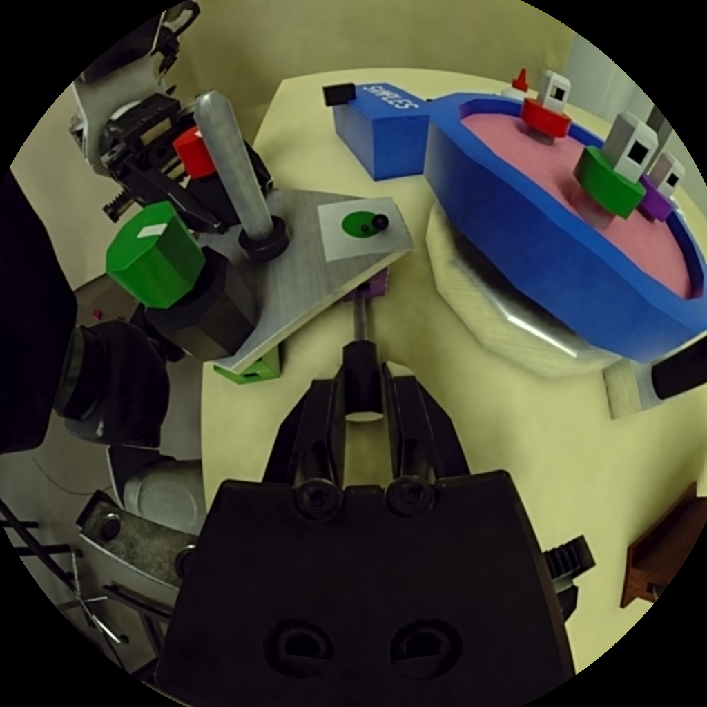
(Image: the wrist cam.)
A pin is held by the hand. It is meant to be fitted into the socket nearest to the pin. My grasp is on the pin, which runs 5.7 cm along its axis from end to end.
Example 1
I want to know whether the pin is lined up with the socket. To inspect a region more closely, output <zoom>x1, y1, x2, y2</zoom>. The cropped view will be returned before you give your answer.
<zoom>300, 250, 410, 360</zoom>
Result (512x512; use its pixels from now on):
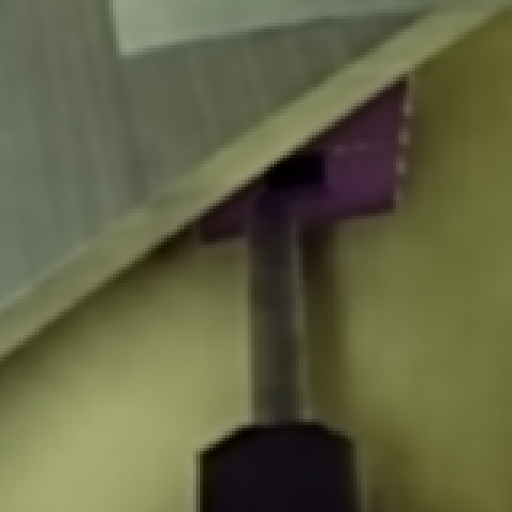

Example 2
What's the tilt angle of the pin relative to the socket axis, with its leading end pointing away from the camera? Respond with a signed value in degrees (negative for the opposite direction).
7

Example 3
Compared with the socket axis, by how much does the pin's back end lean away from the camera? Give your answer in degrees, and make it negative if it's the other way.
-7

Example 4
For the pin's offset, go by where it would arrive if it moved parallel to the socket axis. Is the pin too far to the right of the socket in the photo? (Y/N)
N

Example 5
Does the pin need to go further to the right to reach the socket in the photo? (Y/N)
Y

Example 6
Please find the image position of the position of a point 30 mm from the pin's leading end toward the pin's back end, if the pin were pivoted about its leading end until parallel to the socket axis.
[329, 478]

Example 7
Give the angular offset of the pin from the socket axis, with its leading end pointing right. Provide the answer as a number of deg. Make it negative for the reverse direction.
7

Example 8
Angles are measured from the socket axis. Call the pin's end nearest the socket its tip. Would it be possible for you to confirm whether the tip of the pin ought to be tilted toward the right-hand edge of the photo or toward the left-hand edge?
It ought to be tilted toward the left-hand edge.

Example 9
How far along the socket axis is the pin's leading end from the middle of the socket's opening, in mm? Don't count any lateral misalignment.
4 mm

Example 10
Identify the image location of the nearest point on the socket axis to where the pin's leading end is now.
[304, 206]

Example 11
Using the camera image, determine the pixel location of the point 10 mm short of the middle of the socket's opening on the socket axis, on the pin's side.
[316, 258]

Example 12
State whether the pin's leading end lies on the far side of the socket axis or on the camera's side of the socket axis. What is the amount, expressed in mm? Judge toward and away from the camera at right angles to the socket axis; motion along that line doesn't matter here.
Camera's side, 3 mm

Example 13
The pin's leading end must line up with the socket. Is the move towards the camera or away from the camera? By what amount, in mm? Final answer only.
Away, 3 mm

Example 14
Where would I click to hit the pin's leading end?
[268, 195]

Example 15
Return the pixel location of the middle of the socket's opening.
[296, 175]

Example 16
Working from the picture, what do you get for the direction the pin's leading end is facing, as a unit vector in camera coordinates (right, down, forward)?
[-0.03, -0.89, 0.45]

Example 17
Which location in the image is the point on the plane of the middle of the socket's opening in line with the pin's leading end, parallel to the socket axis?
[261, 163]

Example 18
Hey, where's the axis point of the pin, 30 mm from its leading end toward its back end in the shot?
[281, 467]
